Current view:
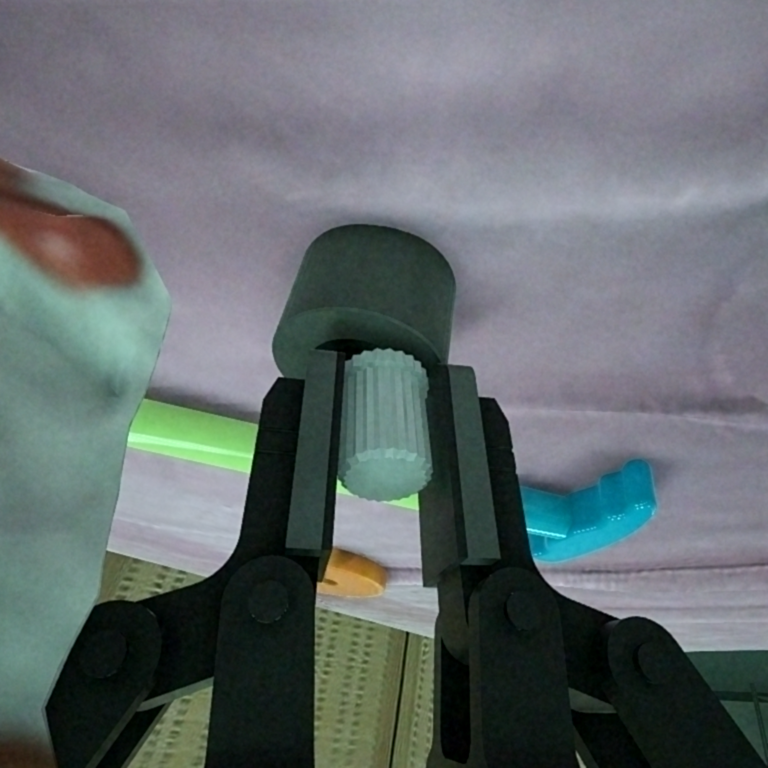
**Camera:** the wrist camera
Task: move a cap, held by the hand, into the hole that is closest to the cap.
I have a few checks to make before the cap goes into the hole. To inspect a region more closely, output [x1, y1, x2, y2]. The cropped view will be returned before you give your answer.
[260, 260, 520, 520]
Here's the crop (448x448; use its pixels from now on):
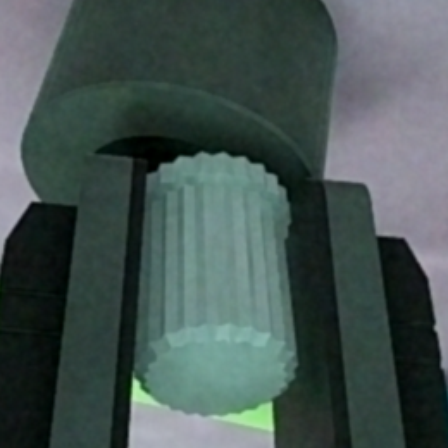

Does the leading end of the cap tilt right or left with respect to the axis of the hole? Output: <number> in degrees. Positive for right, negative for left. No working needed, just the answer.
-9

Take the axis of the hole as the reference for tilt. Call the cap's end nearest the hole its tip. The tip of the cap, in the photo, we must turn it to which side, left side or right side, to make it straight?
right

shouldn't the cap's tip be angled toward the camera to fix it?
yes

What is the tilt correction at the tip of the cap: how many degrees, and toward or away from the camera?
10° toward the camera

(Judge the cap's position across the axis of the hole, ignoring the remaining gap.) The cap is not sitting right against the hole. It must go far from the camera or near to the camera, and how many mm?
Far from the camera, by 6.0 mm.

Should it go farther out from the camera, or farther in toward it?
Farther out from the camera, 6.0 mm.

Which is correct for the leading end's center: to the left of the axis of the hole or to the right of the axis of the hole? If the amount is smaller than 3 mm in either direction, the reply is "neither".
Right

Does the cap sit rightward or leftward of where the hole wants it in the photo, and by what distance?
Rightward, 5.5 mm

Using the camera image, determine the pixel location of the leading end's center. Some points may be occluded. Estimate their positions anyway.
[209, 209]

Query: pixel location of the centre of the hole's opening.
[168, 190]

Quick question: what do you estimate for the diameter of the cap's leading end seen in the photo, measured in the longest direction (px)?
158

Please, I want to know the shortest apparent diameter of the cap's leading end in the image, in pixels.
108

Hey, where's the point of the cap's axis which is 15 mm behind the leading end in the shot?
[213, 312]

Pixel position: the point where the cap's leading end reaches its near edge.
[221, 152]

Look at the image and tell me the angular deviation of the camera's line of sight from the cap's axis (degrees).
47

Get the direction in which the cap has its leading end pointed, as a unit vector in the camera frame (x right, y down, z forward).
[-0.03, -0.73, 0.68]

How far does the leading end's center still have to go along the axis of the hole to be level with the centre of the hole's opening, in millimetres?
5.5 mm

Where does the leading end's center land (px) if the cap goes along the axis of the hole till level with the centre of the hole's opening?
[217, 172]
